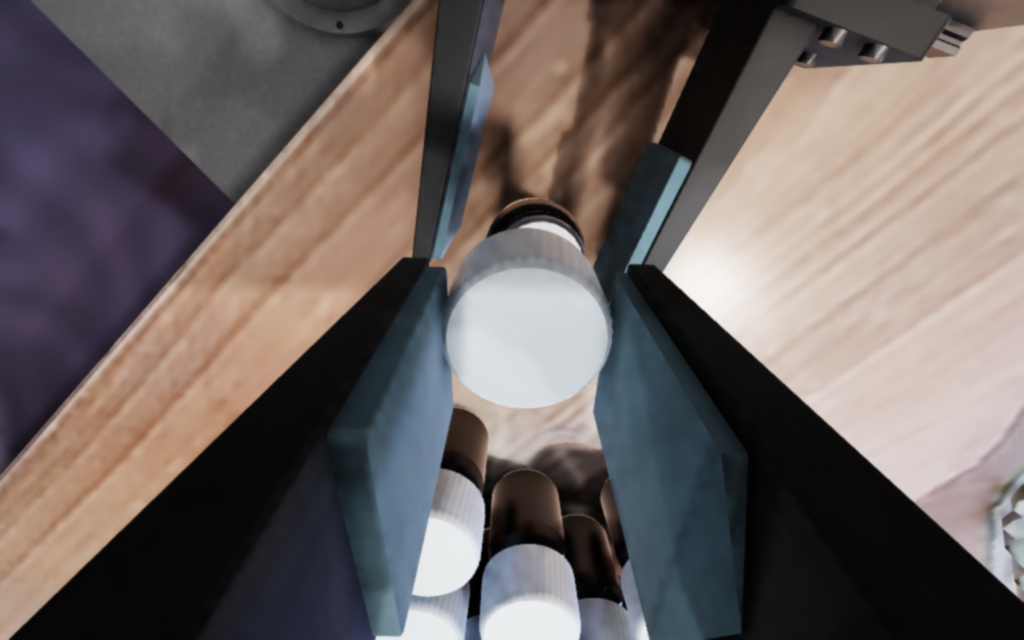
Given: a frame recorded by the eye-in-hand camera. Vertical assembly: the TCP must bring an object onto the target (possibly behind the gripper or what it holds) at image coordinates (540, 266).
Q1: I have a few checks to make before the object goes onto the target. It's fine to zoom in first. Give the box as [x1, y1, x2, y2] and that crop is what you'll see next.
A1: [430, 180, 640, 390]
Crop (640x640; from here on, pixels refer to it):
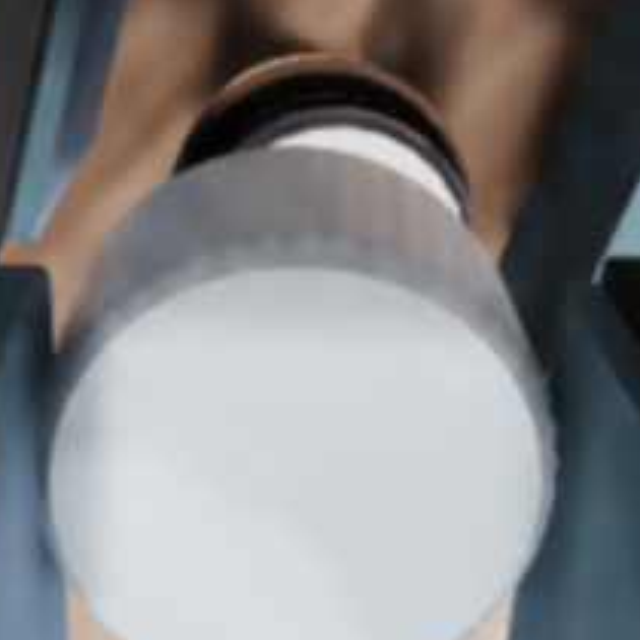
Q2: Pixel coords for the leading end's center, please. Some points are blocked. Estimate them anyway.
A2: (288, 364)
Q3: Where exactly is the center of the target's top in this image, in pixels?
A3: (336, 263)
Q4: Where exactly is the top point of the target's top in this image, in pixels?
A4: (339, 126)
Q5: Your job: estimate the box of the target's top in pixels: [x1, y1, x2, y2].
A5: [204, 127, 468, 390]
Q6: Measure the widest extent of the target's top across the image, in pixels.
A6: 268 px
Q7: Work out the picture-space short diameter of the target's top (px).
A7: 257 px
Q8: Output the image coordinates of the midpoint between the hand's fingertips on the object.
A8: (288, 504)
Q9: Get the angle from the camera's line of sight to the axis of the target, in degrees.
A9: 10°
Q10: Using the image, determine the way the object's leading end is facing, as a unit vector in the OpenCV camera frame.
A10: [0.01, -0.47, 0.88]
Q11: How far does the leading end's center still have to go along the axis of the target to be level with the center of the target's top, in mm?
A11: Unclear from nearly end-on: roughly 0 to 8 mm. A side view would help.
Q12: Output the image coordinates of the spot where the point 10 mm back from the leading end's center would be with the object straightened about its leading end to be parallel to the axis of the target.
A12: (293, 410)
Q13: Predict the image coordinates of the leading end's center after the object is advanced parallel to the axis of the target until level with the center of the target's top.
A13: (286, 342)
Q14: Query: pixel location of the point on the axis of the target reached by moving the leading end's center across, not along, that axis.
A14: (342, 279)
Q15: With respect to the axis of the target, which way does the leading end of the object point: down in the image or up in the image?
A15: up
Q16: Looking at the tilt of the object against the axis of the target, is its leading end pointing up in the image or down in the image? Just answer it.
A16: up
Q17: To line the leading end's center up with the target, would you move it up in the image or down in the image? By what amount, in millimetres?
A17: up, 5.3 mm
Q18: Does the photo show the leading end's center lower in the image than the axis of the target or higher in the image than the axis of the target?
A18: lower
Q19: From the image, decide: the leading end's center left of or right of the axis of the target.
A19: left
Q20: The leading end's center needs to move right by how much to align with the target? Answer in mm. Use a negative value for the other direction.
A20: 3.2
